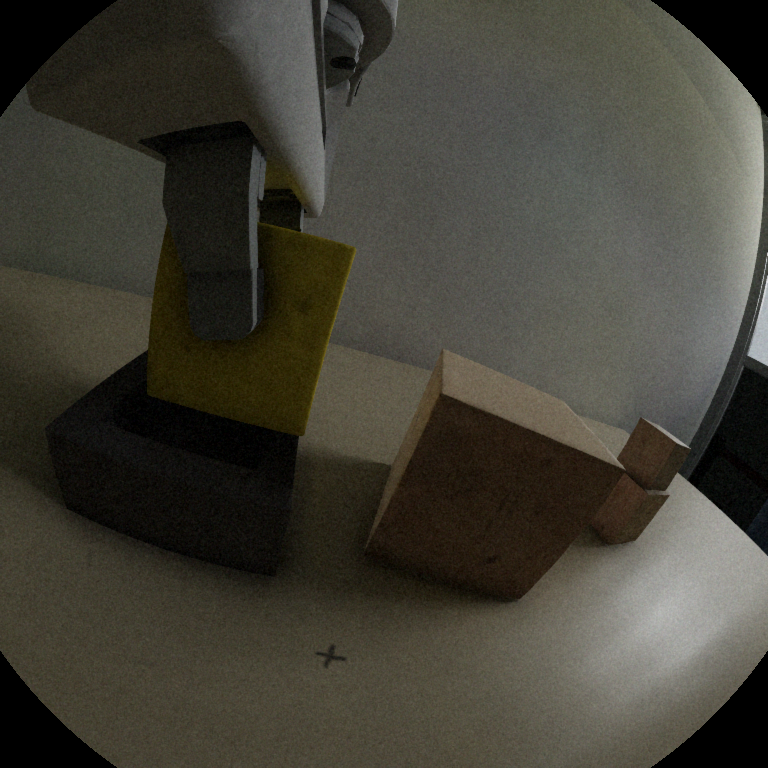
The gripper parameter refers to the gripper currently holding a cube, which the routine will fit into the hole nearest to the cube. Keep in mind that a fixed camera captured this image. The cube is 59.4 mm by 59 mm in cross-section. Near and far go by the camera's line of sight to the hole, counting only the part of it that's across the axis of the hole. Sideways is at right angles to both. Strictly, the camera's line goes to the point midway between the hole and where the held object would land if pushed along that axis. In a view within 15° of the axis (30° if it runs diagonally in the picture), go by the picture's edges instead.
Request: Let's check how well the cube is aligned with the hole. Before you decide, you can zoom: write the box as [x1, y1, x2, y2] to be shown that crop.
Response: [0, 220, 400, 620]
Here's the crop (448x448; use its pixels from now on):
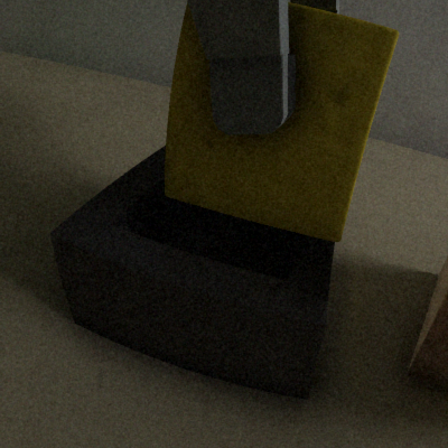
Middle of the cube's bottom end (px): [270, 183]
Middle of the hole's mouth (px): [223, 206]
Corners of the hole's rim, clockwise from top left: [110, 224], [186, 158], [312, 192], [287, 280]
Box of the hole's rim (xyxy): [110, 158, 312, 280]
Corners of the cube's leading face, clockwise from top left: [163, 197], [228, 142], [351, 174], [340, 244]
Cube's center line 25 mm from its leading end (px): [282, 119]
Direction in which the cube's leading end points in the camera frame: [-0.31, 0.89, 0.33]
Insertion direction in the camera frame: [-0.33, 0.88, 0.33]
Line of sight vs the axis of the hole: 59°

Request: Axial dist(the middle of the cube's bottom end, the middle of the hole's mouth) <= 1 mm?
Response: No
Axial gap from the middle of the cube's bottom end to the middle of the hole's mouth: 0.0095 m
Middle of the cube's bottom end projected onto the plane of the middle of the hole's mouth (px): [267, 205]
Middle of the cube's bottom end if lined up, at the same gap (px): [225, 183]

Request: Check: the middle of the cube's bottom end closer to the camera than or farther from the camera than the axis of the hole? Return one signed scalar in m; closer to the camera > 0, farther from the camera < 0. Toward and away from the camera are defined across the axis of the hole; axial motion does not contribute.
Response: -0.0055

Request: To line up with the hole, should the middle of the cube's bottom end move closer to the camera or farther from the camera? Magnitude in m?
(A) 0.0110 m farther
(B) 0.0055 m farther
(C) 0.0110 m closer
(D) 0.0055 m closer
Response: D

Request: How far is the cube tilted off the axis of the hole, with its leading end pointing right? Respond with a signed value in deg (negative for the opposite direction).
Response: 1

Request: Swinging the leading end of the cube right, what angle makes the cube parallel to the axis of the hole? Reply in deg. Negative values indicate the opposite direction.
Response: -1

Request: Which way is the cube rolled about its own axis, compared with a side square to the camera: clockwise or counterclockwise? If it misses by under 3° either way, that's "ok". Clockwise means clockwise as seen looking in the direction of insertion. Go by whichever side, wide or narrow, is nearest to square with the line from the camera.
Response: Clockwise

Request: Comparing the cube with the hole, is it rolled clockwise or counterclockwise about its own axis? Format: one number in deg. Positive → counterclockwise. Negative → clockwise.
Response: -1

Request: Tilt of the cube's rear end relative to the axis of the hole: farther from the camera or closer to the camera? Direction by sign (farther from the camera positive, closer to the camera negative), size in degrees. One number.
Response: 1
